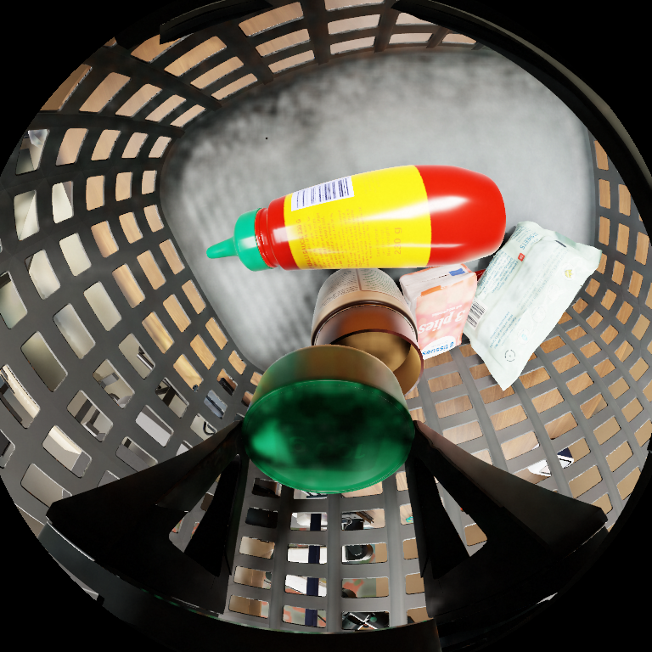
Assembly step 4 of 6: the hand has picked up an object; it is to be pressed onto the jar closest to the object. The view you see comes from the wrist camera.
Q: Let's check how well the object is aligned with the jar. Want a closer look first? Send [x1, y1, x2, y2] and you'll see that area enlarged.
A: [150, 220, 450, 520]
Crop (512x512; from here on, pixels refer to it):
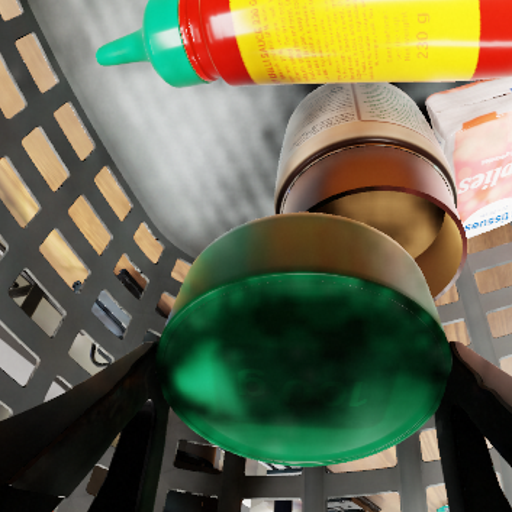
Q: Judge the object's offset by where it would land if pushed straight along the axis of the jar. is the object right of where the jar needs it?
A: no
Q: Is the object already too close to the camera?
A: Yes
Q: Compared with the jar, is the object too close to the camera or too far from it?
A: Too close
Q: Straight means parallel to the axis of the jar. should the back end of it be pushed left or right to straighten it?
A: left
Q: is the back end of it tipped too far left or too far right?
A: right
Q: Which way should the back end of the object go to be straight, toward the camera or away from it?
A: Away from the camera, by 12°.
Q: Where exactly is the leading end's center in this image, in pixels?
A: (304, 326)
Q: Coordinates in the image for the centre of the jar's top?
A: (374, 265)
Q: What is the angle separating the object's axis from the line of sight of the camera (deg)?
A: 41°
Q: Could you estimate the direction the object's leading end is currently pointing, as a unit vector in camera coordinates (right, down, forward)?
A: [0.02, -0.36, 0.93]
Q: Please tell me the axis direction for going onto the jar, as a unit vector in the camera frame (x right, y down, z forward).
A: [0.04, -0.55, 0.83]
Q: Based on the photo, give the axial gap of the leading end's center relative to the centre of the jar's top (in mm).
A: 23.8 mm
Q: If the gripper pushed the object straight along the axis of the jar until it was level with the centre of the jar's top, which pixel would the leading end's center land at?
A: (307, 263)
